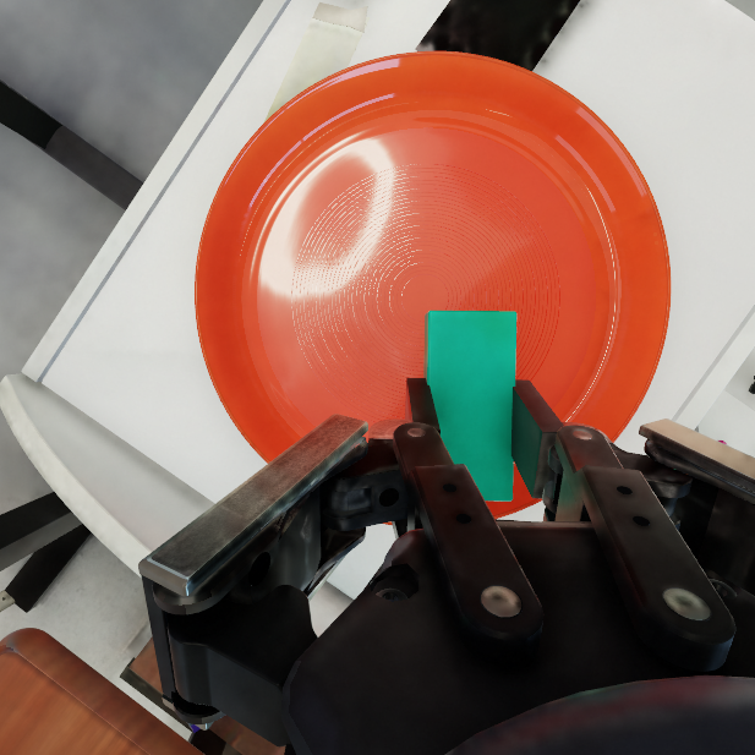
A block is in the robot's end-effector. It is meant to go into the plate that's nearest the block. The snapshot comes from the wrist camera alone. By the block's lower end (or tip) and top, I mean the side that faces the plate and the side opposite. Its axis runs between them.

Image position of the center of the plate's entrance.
(427, 295)
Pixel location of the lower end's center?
(463, 401)
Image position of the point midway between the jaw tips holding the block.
(465, 404)
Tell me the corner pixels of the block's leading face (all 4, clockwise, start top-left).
(424, 313), (506, 314), (502, 489), (421, 488)
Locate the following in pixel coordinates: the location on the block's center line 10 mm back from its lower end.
(468, 404)
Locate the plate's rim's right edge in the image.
(662, 294)
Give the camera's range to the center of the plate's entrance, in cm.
20.0 cm
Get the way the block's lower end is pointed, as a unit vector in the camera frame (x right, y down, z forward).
[0.03, -0.02, 1.00]
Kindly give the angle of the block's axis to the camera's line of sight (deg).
11 deg
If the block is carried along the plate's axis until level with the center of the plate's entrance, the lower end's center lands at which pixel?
(453, 396)
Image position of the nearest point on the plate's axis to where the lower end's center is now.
(434, 288)
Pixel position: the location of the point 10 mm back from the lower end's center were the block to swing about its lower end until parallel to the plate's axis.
(468, 404)
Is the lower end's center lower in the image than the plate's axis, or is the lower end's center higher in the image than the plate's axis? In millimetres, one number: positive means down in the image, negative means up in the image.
+39
